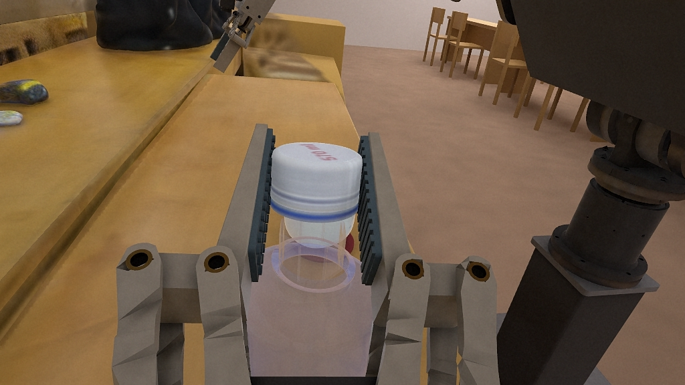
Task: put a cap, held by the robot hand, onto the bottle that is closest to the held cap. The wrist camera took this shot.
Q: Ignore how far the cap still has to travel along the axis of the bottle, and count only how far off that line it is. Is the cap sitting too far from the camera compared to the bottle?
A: No
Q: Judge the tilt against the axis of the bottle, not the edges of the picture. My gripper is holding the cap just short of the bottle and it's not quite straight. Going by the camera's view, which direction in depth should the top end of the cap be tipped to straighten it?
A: Toward the camera
